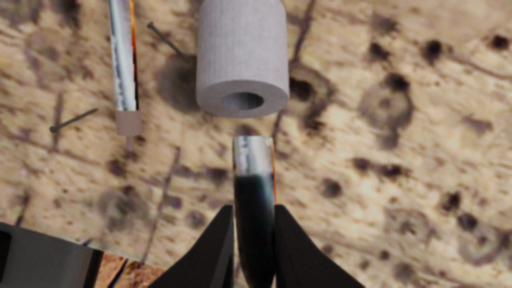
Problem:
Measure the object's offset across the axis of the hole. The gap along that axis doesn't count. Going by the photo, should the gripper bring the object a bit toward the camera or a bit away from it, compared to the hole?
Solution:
A bit away from the camera, 3 mm.
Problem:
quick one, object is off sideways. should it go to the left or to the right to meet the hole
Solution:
to the left
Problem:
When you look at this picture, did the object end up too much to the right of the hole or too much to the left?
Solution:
right
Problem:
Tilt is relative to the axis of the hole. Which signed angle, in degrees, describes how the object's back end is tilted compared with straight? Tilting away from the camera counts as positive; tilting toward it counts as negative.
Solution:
+11°
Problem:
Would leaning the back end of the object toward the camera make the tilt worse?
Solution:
No
